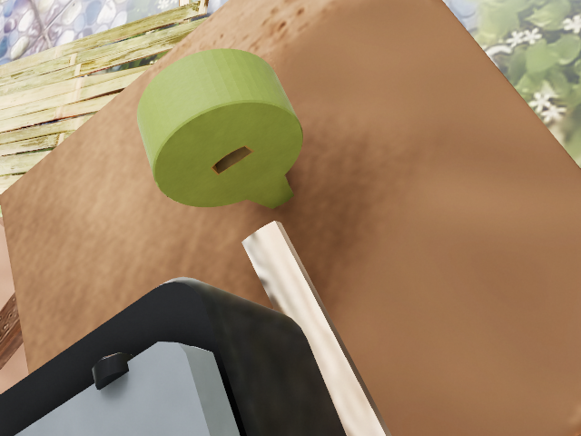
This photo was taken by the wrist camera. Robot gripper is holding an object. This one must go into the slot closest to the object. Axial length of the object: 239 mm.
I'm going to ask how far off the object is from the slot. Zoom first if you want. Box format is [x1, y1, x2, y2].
[90, 80, 390, 380]
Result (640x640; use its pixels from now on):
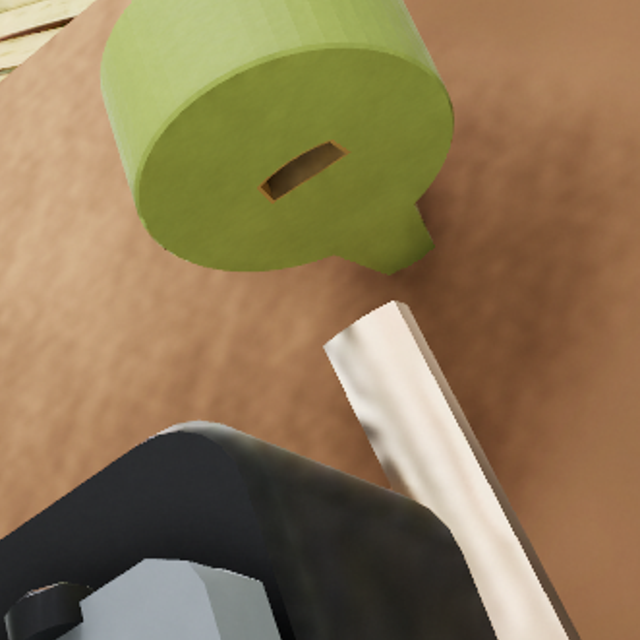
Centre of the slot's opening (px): [300, 169]
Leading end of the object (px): [362, 325]
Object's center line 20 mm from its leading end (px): [424, 447]
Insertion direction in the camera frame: [-0.34, -0.79, 0.52]
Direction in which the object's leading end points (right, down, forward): [-0.44, -0.82, 0.37]
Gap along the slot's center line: 29.9 mm
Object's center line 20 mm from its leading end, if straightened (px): [409, 445]
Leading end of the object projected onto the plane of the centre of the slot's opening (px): [301, 168]
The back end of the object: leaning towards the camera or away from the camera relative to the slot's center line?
Away
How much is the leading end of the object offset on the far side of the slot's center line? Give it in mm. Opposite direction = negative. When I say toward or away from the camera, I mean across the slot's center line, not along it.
-0.1
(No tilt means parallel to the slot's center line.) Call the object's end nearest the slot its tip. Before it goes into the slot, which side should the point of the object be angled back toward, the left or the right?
It should be angled back toward the right.
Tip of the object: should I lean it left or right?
Right.
